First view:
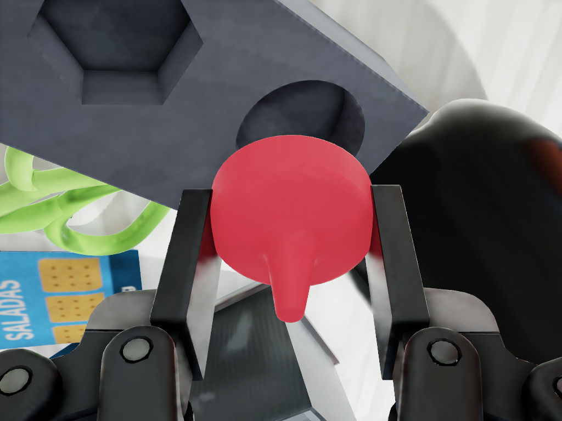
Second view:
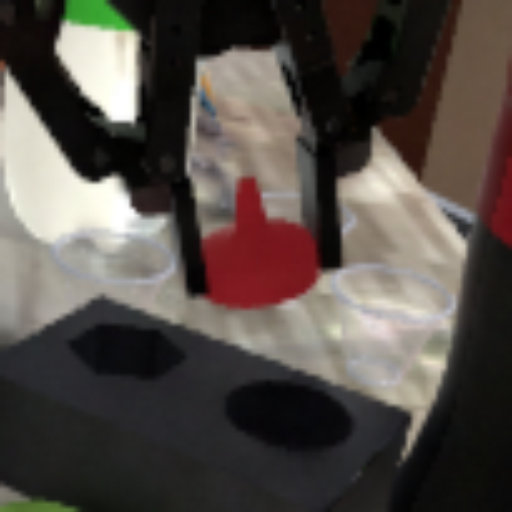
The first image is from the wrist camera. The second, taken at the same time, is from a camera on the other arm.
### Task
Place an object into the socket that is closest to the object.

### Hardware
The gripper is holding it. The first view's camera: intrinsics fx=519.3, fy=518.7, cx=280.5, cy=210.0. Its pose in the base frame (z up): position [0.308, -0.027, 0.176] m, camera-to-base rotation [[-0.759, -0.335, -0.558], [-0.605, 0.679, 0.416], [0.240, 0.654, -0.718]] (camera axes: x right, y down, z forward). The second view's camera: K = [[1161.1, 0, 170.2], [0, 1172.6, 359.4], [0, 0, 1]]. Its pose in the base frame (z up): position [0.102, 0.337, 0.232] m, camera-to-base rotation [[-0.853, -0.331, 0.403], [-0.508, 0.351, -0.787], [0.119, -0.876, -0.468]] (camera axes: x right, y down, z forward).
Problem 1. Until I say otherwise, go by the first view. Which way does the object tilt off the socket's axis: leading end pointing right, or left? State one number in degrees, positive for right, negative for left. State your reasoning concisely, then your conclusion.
Leading end at (291, 201)
30 mm back along its center line: (290, 299)
If it were straight, that would be at (329, 295)
The difference has a component of 37.0 px left
At about 4.9 px/mm, that's 37.0 / 4.9 = 7.6 mm
Its tail end leans asin(7.6 / 30) = 15° that way, so its leading end points right
=> +15

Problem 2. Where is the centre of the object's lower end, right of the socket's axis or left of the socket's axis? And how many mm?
left, 9.2 mm

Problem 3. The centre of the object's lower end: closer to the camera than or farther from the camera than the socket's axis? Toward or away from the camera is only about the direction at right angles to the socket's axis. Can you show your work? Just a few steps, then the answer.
The first view: leading end at (291, 201), socket at (301, 141)
The second view: leading end at (258, 278), socket at (288, 413)
Let g be the gap along the axis, d the offset away from the first view's camera, and s the offset to the right in the first view
s ≈ -9.2 mm
In the first view it looks 12.1 mm out along the axis: 0.62 g + 0.79 d + 0.03 s = 12.1
In the second view it looks 40.0 mm out along the axis: 0.87 g - 0.39 d + 0.31 s = 40.0
Solving: g = 41.6 mm, d = -17.0 mm
=> closer
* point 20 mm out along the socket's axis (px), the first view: (319, 178)
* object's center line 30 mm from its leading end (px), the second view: (247, 191)
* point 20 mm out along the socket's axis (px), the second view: (299, 360)
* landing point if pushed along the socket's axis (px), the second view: (238, 392)
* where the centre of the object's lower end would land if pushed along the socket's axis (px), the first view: (256, 113)

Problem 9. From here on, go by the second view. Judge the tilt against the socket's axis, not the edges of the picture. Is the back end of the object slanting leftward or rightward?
It slants leftward.

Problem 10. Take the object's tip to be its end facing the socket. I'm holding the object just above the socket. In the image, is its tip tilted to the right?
Yes
